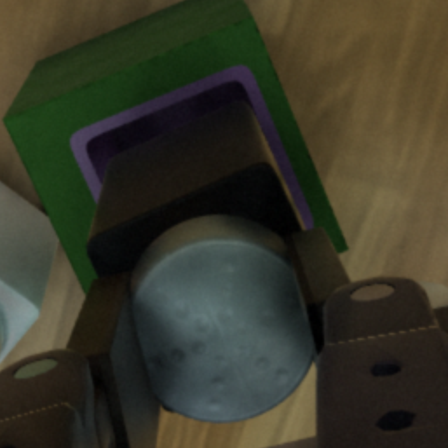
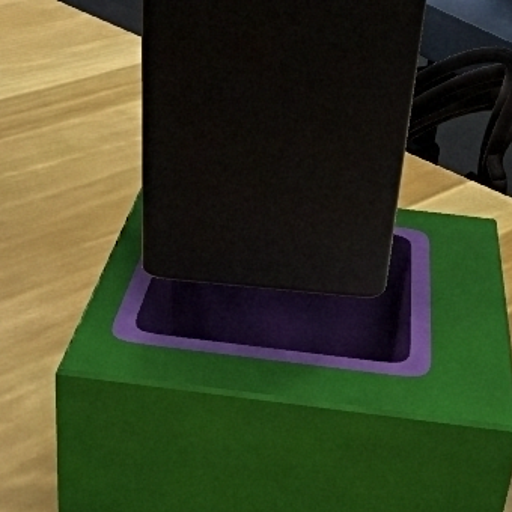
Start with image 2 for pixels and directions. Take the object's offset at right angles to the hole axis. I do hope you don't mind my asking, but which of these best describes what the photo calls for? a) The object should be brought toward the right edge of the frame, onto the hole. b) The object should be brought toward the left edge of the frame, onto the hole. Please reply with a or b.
a

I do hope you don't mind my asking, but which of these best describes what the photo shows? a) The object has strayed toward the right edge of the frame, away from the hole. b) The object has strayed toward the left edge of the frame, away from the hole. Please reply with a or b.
b

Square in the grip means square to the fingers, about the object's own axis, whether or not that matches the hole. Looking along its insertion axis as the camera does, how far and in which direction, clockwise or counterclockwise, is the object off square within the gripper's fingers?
It's 11° counterclockwise off square in the fingers.

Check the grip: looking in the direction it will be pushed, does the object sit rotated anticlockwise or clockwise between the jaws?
It sits rotated anticlockwise between the jaws.

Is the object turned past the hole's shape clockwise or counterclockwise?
counterclockwise

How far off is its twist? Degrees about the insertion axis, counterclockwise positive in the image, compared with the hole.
+2

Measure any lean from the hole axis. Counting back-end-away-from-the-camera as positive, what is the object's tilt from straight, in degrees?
-4 degrees

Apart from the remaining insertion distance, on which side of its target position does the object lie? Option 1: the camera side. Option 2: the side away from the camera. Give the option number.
2

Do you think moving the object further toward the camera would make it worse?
No

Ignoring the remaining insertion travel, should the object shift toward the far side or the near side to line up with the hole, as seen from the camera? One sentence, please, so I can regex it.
It should shift toward the near side.
